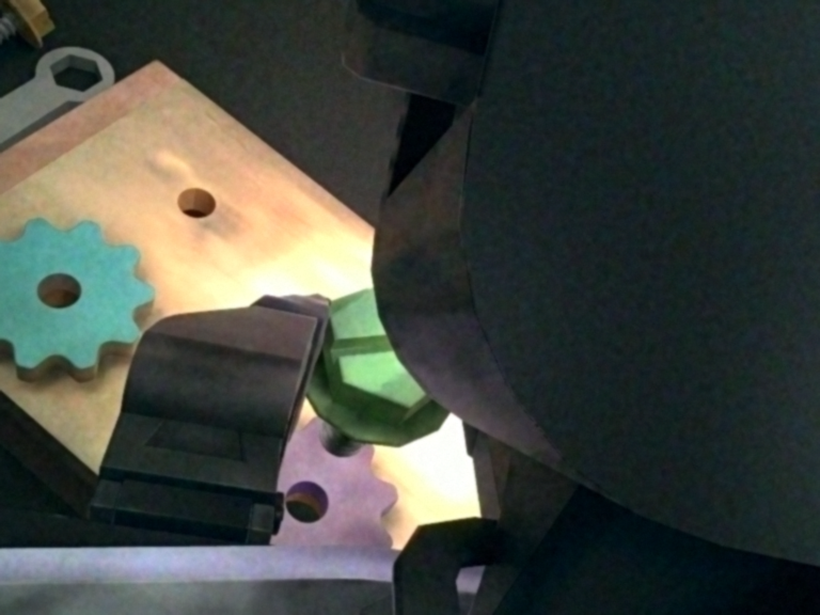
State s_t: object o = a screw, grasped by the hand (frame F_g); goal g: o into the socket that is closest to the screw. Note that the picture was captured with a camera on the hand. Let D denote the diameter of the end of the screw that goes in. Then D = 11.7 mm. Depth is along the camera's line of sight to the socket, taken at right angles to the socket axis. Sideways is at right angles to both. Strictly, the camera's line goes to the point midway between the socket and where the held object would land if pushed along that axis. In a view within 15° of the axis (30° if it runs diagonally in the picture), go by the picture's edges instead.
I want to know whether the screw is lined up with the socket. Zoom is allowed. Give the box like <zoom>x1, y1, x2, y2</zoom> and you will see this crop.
<zoom>230, 380, 460, 610</zoom>
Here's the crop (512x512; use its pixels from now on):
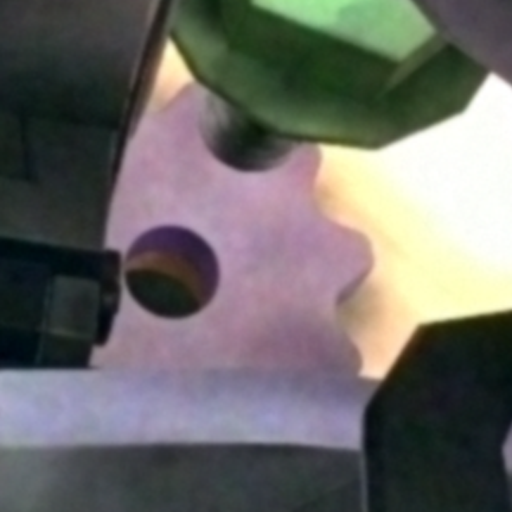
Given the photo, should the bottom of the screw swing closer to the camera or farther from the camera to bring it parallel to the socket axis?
Closer
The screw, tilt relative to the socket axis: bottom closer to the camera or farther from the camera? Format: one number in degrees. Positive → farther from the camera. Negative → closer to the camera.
6
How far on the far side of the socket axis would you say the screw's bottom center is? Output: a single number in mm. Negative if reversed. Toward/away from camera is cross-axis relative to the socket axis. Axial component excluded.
4.2
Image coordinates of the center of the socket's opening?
(171,271)
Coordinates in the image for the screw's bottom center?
(244,125)
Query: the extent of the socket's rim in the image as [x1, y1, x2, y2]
[124, 225, 219, 318]
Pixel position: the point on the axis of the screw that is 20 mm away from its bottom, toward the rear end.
(279,63)
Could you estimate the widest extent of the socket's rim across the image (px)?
97
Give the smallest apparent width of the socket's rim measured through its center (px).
91
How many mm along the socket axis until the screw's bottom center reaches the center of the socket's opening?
34.8 mm
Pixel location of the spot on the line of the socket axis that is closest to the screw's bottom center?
(231,157)
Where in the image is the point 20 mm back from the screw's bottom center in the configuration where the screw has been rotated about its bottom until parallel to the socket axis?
(285,45)
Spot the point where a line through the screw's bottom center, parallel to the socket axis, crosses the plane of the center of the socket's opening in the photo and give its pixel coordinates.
(184,241)
